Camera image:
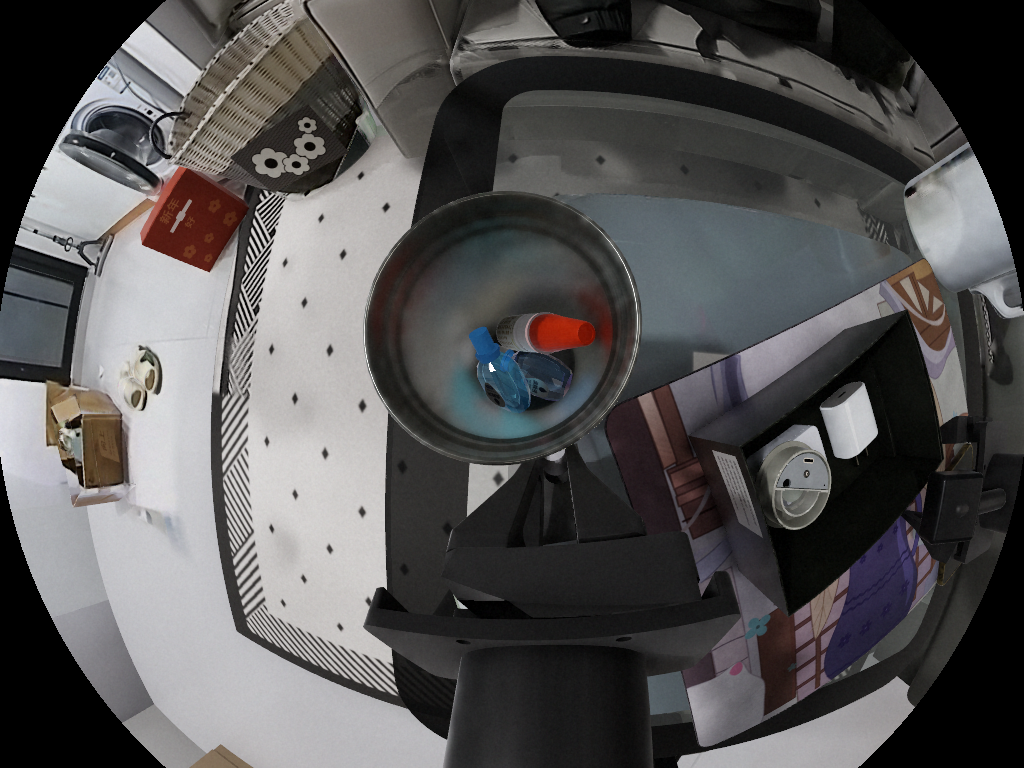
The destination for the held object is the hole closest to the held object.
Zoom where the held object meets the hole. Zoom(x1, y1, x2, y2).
zoom(500, 420, 600, 520)
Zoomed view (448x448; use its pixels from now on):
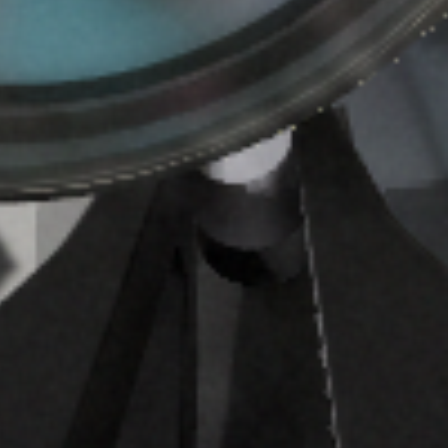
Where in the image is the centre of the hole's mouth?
(260, 226)
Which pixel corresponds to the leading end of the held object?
(252, 193)
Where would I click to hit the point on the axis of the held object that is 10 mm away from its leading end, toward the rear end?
(242, 154)
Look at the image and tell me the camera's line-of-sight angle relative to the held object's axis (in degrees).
25°
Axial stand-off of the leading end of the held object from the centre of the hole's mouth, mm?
15 mm
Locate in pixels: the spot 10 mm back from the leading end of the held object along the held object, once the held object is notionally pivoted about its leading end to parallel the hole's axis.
(243, 154)
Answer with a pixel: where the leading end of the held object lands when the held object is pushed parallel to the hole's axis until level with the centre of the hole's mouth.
(262, 244)
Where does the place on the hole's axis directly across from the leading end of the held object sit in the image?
(250, 175)
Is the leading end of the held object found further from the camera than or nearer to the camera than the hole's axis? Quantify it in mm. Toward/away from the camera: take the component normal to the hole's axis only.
nearer, 2 mm
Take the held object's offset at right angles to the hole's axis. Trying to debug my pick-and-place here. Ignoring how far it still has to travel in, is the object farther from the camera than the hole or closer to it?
Closer
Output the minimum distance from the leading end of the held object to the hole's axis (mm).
2 mm
